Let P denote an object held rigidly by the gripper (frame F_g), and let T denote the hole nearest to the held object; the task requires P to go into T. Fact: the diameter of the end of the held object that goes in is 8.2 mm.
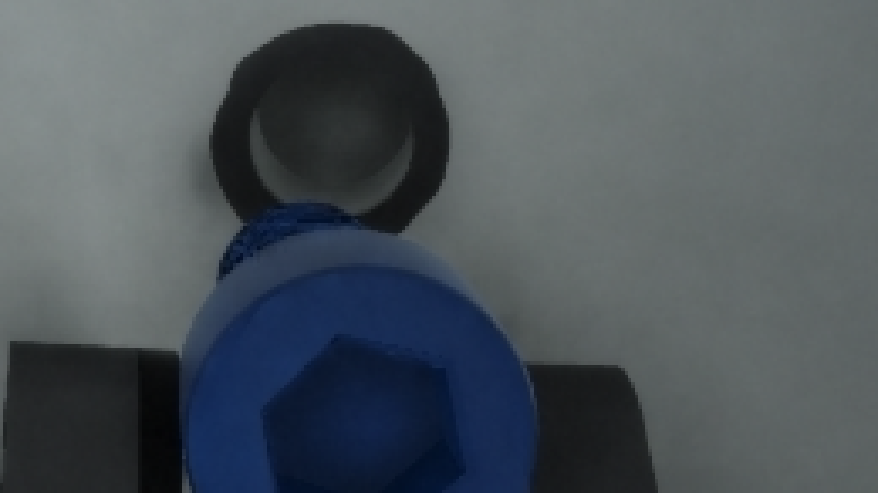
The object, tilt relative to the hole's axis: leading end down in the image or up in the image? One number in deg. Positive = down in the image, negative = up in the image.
3

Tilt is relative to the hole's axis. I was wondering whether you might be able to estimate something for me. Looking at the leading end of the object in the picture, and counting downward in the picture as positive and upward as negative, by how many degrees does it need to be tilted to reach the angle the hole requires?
-3°

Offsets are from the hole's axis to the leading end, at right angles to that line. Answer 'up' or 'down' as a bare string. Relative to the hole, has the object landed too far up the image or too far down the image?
down

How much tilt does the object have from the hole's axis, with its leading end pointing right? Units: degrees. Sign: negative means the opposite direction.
-5

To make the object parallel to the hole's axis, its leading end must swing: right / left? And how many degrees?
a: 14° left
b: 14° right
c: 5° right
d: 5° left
c

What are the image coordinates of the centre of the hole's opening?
(330, 140)

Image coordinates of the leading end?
(301, 283)

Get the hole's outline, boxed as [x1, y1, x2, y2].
[249, 60, 413, 219]

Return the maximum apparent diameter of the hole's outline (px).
166 px

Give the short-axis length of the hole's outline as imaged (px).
159 px

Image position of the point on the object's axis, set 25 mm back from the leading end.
(343, 413)

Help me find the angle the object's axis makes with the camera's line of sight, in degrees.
12°

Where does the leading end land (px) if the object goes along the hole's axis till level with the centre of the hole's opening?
(311, 217)

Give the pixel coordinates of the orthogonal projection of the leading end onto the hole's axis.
(323, 196)

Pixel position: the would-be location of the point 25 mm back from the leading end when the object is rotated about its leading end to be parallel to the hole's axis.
(279, 439)
